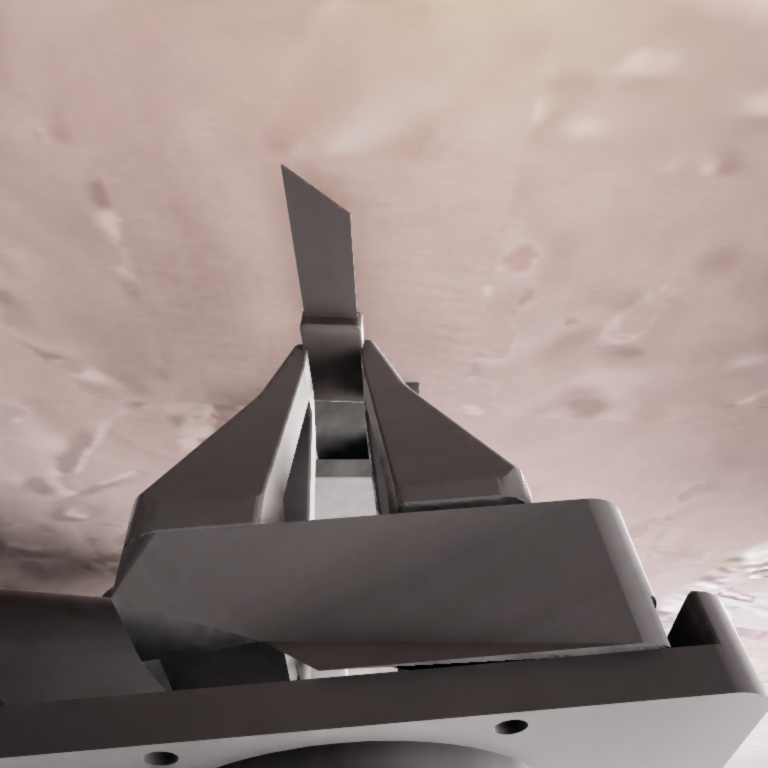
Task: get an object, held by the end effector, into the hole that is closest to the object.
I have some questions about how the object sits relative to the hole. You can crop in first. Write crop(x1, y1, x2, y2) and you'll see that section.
crop(240, 230, 550, 540)
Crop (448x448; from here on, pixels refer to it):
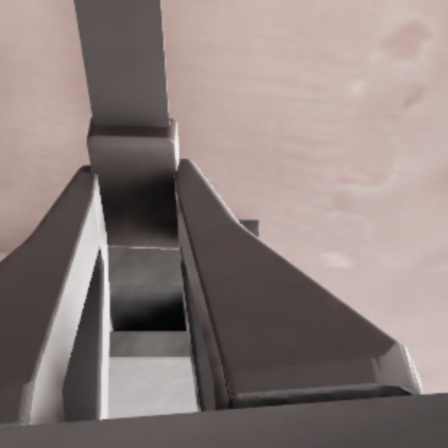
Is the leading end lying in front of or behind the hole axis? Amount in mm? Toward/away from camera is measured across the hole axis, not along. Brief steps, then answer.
Leading end at (144, 238), hole at (153, 307)
Gap along the axis ≈ 18.5 mm
Pushed straight in, it lands at (150, 294)
Its miss has a component of 14.0 px away from the viewer
Scale that way ≈ 4.33 px/mm
Offset = 14.0 / 4.33 = 3.2 mm
=> 3.2 mm behind
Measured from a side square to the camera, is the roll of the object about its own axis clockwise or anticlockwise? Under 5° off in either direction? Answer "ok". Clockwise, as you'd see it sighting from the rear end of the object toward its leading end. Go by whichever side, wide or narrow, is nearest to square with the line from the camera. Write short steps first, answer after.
Across its leading end, its midline runs from (105, 237) to (182, 240)
Square to the camera, that would run from (105, 243) to (182, 234)
So it's rolled about 11° clockwise
=> clockwise
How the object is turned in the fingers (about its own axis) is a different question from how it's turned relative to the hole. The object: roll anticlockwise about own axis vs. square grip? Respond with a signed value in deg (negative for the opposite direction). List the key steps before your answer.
Across its leading end, its midline runs from (105, 237) to (182, 240)
Square in the fingers, that would run from (105, 241) to (182, 235)
So it's rolled about 8° clockwise
=> -8
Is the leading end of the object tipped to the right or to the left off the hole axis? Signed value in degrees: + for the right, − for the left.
0
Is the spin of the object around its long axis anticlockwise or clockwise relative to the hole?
clockwise
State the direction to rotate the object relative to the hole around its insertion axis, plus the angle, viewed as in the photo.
counterclockwise, 2°
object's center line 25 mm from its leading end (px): (133, 147)
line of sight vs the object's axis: 36°
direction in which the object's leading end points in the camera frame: [0.02, 0.60, 0.80]
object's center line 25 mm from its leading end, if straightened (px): (133, 147)
